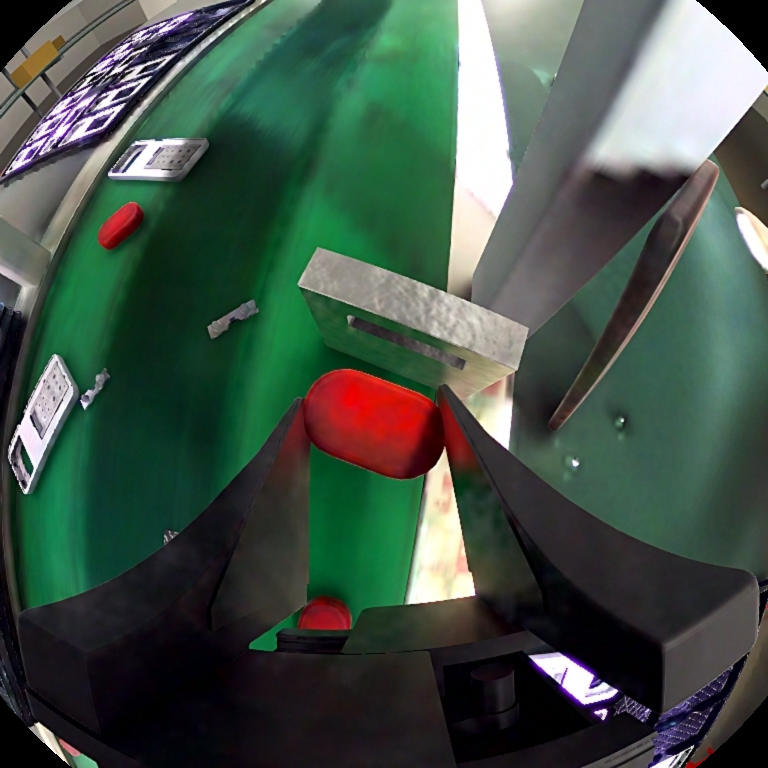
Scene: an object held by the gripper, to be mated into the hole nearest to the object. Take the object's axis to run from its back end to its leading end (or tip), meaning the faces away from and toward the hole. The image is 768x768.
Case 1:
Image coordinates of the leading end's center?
[389, 383]
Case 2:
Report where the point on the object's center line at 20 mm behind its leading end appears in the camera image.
[371, 432]
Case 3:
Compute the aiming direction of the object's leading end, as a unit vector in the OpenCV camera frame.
[0.35, -0.92, 0.17]
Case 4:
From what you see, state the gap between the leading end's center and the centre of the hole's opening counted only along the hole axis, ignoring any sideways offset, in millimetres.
23.9 mm
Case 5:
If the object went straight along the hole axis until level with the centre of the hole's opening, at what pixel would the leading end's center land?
[411, 330]
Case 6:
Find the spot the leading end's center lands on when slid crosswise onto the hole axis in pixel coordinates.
[387, 390]
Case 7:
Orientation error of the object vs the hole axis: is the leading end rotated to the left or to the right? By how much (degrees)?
Left, 1 deg
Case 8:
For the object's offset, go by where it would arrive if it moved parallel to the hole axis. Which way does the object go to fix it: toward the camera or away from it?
Away from the camera, 17.6 mm.
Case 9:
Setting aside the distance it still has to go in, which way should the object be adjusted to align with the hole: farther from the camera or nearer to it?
Farther
